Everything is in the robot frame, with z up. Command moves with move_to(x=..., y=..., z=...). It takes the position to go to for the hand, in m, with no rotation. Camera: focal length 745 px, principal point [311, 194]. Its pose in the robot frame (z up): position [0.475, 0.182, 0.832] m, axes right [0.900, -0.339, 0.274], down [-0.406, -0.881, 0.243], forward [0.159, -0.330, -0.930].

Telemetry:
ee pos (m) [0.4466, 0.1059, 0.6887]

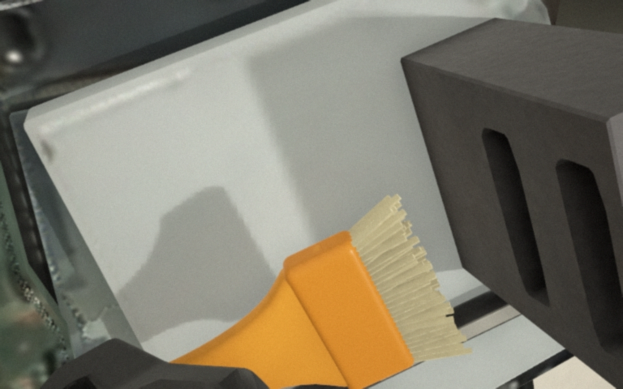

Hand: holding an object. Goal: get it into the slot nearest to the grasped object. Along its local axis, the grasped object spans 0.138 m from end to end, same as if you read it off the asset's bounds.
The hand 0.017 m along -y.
move_to(x=0.4466, y=0.0889, z=0.6887)
